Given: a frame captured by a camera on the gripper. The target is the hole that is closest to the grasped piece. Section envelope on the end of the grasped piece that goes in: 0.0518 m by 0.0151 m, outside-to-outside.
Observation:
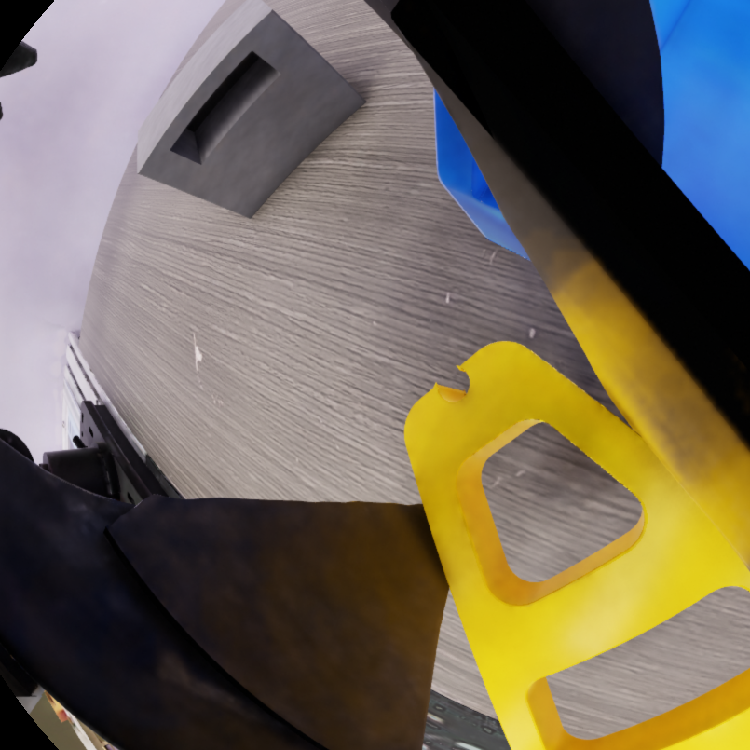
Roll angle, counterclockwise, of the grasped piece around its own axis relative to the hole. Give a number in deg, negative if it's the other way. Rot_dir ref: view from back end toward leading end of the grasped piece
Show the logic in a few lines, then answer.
Across its leading end, its midline runs from (421, 410) to (502, 343)
Matched to the hole, that would run from (420, 410) to (502, 343)
So it's rolled about 0°
Answer: 0
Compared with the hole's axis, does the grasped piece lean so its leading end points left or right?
Right
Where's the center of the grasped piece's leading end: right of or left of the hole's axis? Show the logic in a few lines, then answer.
Leading end at (460, 378), hole at (223, 110)
Gap along the axis ≈ 156.1 mm
Pushed straight in, it lands at (273, 89)
Its miss has a component of 55.0 px right
Scale that way ≈ 2.26 px/mm
Offset = 55.0 / 2.26 = 24.3 mm
Answer: Right
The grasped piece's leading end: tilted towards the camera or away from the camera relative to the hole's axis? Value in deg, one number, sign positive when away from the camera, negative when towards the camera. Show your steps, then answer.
Leading end at (460, 378)
50 mm back along its center line: (578, 558)
If it were straight, that would be at (574, 550)
The difference has a component of 13.5 px towards the camera
At about 1.55 px/mm, that's 13.5 / 1.55 = 8.7 mm
Its back end leans asin(8.7 / 50) = 10° that way, so its leading end points away from the camera
Answer: +10
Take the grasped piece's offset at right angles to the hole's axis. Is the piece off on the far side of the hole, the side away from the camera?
Yes
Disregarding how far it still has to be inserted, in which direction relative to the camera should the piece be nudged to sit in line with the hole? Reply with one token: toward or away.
toward
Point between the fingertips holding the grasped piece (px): (500, 444)
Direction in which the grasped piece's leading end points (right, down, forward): [-0.51, -0.78, 0.37]
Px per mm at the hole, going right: 2.3
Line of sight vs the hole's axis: 26°
